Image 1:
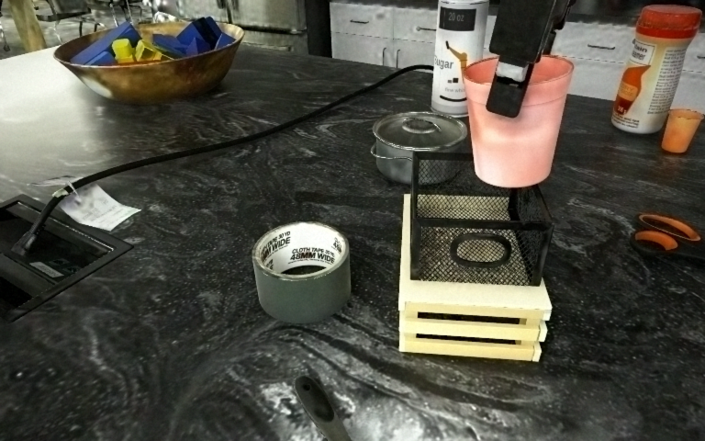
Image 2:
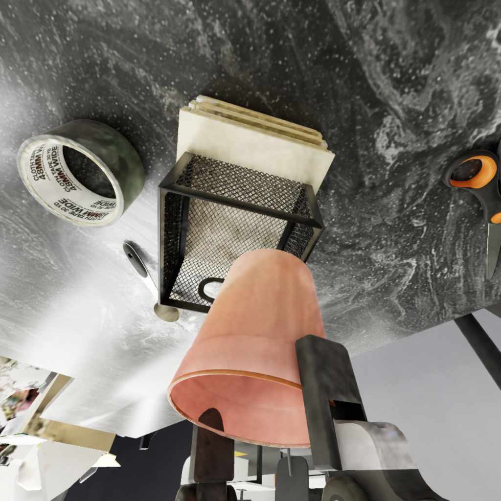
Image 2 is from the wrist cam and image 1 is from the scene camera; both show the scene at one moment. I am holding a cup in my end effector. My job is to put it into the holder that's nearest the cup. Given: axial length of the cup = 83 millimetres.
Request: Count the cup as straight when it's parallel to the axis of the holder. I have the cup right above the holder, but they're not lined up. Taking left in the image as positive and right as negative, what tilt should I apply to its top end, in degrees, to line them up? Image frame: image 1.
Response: -7°
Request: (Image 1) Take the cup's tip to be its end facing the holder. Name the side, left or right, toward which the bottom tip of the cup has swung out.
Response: right
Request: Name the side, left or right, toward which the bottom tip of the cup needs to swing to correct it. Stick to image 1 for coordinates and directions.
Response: left
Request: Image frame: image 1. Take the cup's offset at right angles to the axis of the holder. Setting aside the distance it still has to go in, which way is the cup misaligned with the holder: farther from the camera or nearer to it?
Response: Farther
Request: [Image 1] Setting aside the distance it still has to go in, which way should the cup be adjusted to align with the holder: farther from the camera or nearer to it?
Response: Nearer
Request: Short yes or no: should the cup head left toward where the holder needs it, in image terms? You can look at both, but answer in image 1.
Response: Yes
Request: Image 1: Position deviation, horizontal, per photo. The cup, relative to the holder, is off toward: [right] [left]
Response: Right
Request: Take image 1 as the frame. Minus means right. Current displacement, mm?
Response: -27 mm
